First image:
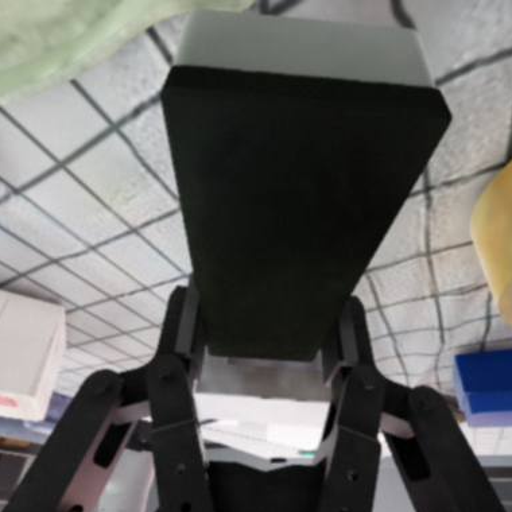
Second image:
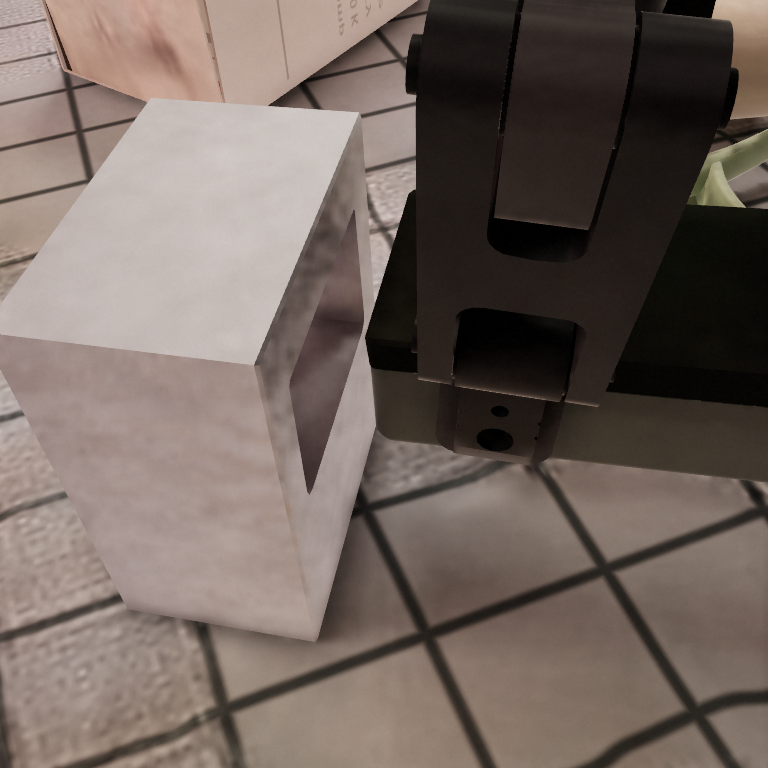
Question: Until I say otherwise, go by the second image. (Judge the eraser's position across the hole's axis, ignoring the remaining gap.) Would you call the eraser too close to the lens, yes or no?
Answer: No
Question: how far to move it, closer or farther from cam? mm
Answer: closer, 4 mm
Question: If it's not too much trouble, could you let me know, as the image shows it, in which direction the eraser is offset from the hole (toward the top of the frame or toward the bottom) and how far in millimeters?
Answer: Toward the top of the frame, 10 mm
